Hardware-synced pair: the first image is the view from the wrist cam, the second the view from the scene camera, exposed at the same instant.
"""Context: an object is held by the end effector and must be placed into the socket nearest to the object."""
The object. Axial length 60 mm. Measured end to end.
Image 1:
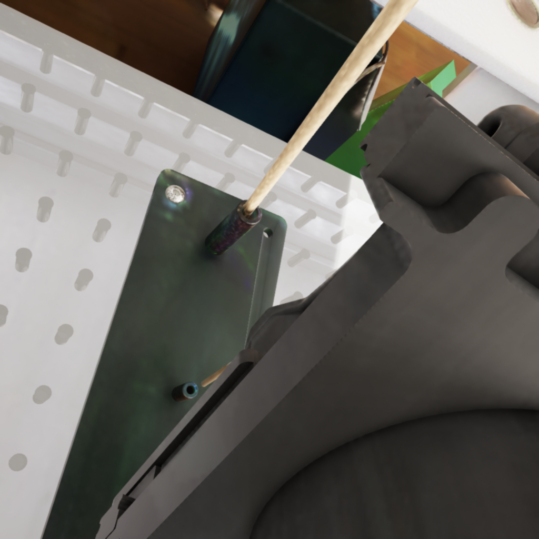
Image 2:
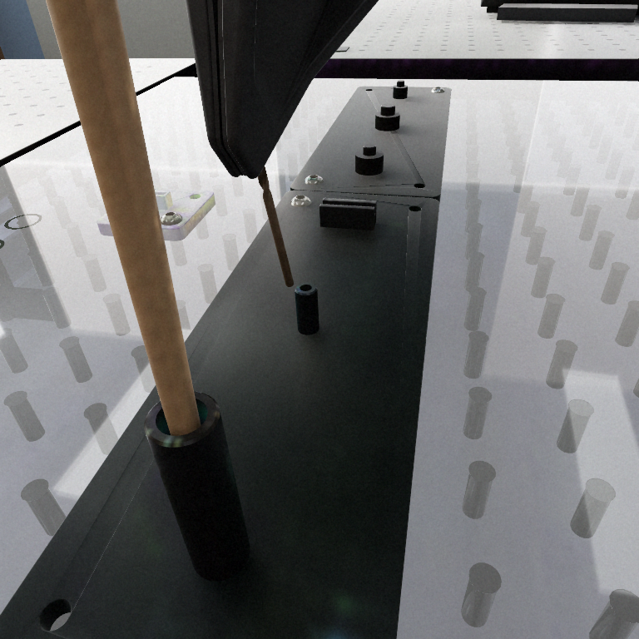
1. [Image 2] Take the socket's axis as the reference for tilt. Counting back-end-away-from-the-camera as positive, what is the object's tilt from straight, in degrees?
-9 degrees
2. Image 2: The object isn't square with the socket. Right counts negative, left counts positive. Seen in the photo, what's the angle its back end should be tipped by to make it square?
-7°
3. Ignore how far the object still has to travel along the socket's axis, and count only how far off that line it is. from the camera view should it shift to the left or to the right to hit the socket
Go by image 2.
to the right
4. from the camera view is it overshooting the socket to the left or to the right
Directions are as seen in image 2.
to the left
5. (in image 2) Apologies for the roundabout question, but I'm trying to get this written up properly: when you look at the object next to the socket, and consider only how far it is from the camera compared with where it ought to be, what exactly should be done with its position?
Move it farther from the camera
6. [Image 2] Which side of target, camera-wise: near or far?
Near.
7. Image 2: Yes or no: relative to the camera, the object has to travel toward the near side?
No
